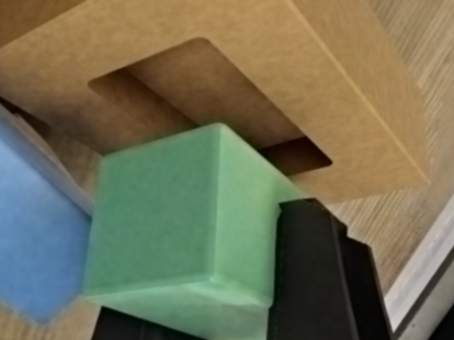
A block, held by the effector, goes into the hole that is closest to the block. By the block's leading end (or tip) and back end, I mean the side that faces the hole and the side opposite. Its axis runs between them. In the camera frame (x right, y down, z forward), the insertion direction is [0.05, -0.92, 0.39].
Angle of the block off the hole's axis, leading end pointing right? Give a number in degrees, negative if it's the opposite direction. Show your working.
Leading end at [235, 193]
20 mm back along its center line: [232, 279]
If it were straight, that would be at [233, 279]
The difference has a component of 0.3 px left
At about 4.72 px/mm, that's 0.3 / 4.72 = 0.1 mm
Its back end leans asin(0.1 / 20) = 0° that way
=> 0

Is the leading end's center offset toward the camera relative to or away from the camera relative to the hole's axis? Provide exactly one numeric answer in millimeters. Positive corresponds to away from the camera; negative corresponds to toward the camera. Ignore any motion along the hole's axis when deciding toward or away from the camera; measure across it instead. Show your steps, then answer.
Leading end at [235, 193], hole at [222, 128]
Gap along the axis ≈ 15.4 mm
Pushed straight in, it lands at [237, 134]
Its miss has a component of 5.7 px away from the camera
Scale that way ≈ 2.2 px/mm
Offset = 5.7 / 2.2 = 2.6 mm
=> 2.6

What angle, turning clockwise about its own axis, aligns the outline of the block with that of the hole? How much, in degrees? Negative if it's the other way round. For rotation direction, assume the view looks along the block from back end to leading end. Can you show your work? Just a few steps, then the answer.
Across its leading end, its midline runs from [183, 205] to [295, 180]
Matched to the hole, that would run from [184, 206] to [294, 179]
So it's rolled about 1° clockwise
=> -1

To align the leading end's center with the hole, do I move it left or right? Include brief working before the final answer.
Leading end at [235, 193], hole at [222, 128]
Gap along the axis ≈ 15.4 mm
Pushed straight in, it lands at [237, 134]
Its miss has a component of 15.4 px right
Scale that way ≈ 4.28 px/mm
Offset = 15.4 / 4.28 = 3.6 mm
=> left

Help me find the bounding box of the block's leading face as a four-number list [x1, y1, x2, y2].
[97, 114, 347, 243]

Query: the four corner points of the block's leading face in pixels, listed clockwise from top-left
[97, 154], [220, 114], [347, 225], [245, 243]

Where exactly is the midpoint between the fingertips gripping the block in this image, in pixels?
[243, 226]

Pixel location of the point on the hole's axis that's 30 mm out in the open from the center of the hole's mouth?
[217, 250]

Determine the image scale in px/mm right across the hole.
4.3

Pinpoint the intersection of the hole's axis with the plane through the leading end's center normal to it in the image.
[219, 188]
